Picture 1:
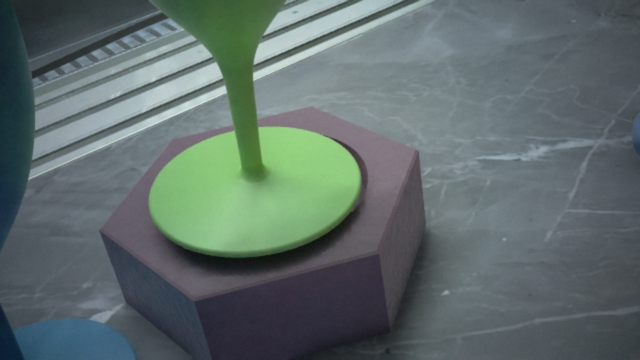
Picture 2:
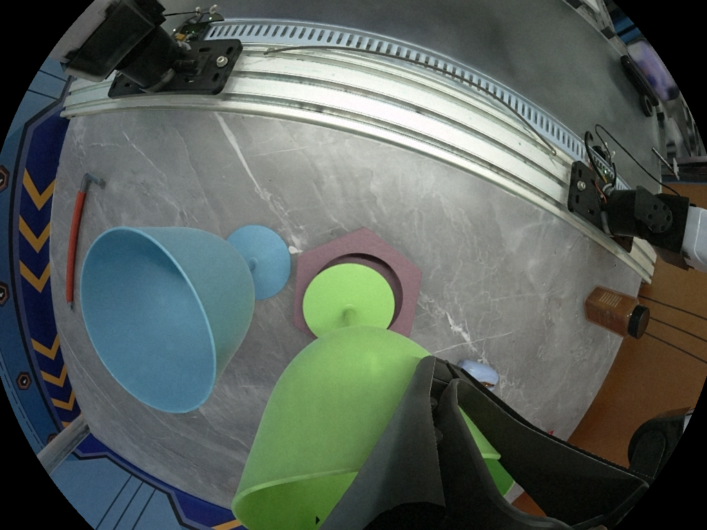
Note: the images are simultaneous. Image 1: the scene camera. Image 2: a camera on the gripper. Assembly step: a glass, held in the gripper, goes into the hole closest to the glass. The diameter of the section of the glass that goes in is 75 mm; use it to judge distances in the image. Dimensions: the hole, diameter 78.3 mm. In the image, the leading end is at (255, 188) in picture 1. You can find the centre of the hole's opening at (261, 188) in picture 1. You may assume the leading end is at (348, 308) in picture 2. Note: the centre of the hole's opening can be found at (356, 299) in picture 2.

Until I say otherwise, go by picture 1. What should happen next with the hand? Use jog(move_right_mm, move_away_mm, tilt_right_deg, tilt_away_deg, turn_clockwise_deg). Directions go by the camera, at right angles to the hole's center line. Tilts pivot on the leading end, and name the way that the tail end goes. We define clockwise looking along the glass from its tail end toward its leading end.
jog(2.1, 8.2, -3, 2, 0)
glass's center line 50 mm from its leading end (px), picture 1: (235, 62)
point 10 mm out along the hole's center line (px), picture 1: (256, 165)
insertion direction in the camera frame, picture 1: [0.15, 0.82, 0.56]
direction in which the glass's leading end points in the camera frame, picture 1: [0.08, 0.81, 0.58]
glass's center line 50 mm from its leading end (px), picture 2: (353, 338)
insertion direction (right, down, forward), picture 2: [-0.05, -0.17, 0.98]
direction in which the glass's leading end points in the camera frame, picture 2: [-0.07, -0.24, 0.97]
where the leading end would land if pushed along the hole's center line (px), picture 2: (348, 305)
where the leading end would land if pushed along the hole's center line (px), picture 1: (258, 201)
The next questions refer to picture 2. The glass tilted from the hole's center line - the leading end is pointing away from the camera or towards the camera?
towards
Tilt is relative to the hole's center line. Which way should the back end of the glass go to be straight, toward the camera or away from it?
Toward the camera, by 4°.
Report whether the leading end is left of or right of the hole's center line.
left
